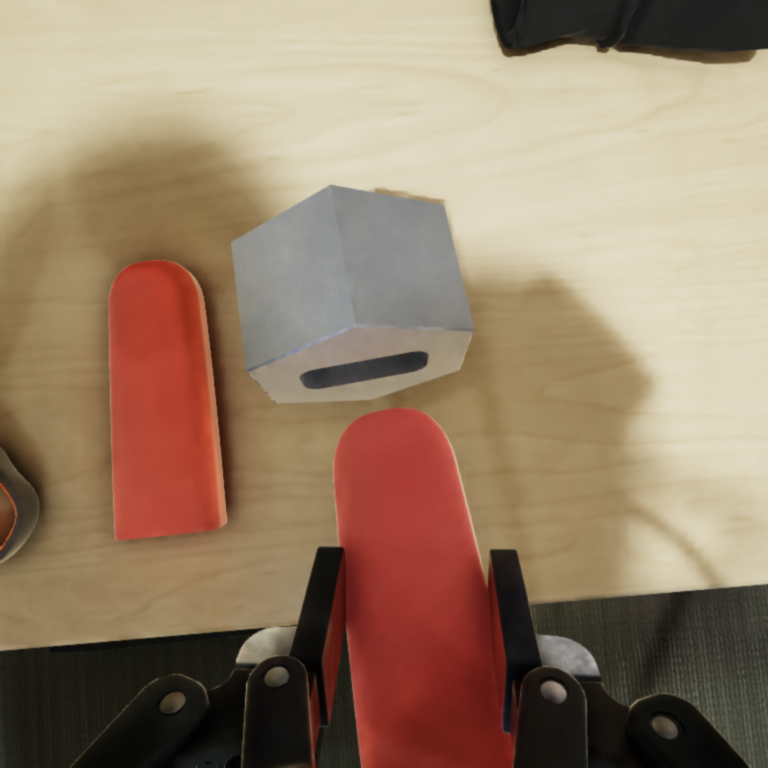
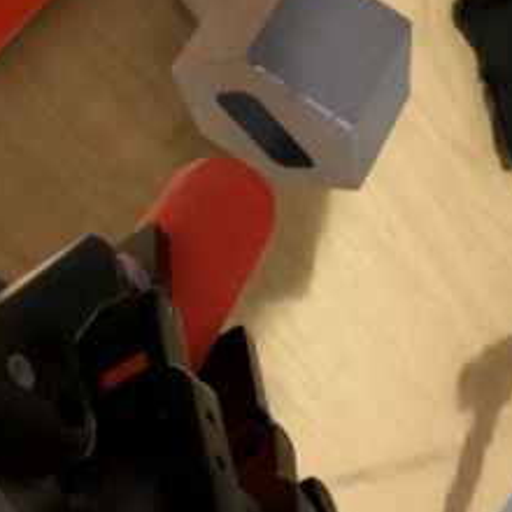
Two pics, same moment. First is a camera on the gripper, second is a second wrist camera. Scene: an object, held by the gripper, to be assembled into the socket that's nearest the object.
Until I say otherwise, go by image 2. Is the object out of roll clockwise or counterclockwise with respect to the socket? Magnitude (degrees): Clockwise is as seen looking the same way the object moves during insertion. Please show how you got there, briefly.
Across its leading end, its midline runs from (225, 153) to (266, 189)
Matched to the socket, that would run from (228, 152) to (263, 189)
So it's rolled about 10° counterclockwise
Answer: 10° counterclockwise
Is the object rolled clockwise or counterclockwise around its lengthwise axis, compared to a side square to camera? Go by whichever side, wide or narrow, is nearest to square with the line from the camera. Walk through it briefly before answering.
Across its leading end, its midline runs from (225, 153) to (266, 189)
Square to the camera, that would run from (221, 155) to (271, 187)
So it's rolled about 24° clockwise
Answer: Clockwise
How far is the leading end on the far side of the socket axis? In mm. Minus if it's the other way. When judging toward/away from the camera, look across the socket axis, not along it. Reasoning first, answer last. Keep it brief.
Image 2: leading end at (246, 171), socket at (265, 132)
Image 1: leading end at (385, 412), socket at (365, 371)
Let g be the gap along the axis, d the offset away from image 2's camera, and s the offset to the right in image 2
s ≈ 1.4 mm
In image 2 it looks 14.1 mm out along the axis: 0.91 g + 0.42 d = 14.1
In image 1 it looks 4.0 mm across the axis (right is positive): 0.57 d + 0.82 s = 4.0
Solving: g = 13.2 mm, d = 5.0 mm
Answer: 5.0
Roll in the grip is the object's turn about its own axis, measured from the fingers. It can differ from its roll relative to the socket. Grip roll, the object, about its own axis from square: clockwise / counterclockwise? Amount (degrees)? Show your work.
Across its leading end, its midline runs from (225, 153) to (266, 189)
Square in the fingers, that would run from (227, 152) to (264, 189)
So it's rolled about 7° counterclockwise
Answer: 7° counterclockwise
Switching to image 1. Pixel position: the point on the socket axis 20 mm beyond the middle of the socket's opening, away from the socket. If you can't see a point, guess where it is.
(376, 434)
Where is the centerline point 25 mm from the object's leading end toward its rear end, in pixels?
(399, 494)
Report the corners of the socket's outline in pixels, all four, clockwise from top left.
(295, 372), (429, 348), (426, 369), (307, 391)
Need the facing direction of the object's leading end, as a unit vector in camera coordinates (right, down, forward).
[-0.16, -0.95, 0.25]
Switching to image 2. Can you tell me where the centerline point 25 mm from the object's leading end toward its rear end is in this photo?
(207, 234)
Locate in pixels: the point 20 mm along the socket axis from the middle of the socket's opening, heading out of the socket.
(235, 181)
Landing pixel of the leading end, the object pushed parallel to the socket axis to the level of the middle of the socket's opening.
(265, 139)
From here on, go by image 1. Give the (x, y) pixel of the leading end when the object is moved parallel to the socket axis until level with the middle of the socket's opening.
(378, 372)
